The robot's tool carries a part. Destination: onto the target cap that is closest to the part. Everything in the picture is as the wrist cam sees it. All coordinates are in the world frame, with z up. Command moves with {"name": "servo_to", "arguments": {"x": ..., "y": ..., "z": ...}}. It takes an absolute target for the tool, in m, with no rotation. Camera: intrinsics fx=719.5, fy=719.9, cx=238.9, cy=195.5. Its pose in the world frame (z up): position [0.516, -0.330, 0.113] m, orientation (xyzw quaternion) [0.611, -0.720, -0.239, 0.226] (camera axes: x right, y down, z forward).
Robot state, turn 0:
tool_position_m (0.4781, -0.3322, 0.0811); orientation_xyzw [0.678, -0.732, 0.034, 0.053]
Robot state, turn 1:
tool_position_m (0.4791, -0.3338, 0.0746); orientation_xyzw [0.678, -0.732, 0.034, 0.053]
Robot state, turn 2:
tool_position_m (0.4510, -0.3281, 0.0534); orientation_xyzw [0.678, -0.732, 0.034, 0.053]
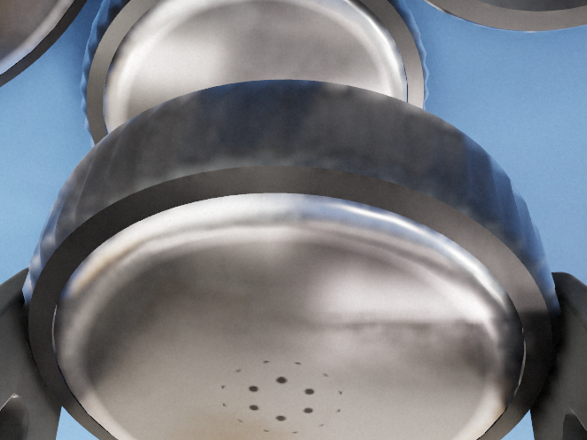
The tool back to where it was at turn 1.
{"name": "servo_to", "arguments": {"x": 0.4791, "y": -0.3338, "z": 0.0746}}
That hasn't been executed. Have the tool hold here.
{"name": "servo_to", "arguments": {"x": 0.4510, "y": -0.3281, "z": 0.0534}}
